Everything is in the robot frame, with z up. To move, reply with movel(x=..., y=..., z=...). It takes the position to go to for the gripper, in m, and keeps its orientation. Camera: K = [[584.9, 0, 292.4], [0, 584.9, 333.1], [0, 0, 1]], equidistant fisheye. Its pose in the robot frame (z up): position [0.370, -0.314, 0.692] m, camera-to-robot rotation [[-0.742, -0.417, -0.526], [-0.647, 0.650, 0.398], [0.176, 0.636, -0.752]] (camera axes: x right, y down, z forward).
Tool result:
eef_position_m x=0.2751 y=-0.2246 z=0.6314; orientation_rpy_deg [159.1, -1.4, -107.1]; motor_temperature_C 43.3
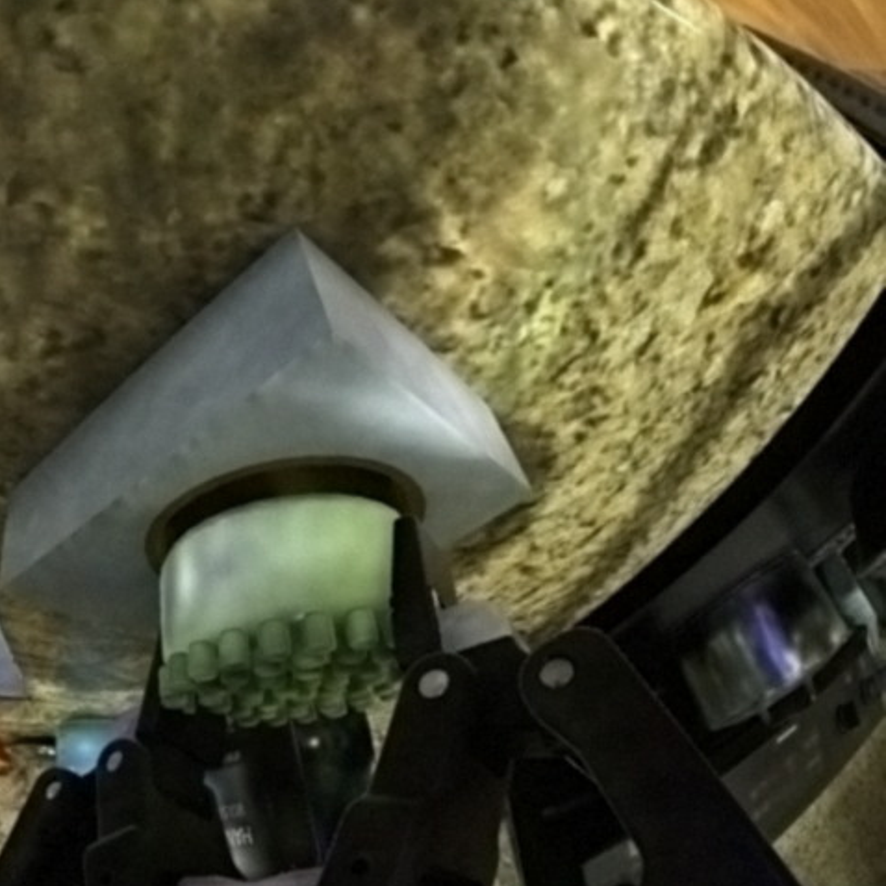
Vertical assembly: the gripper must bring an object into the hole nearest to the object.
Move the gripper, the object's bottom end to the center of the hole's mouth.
movel(x=0.2766, y=-0.2267, z=0.6289)
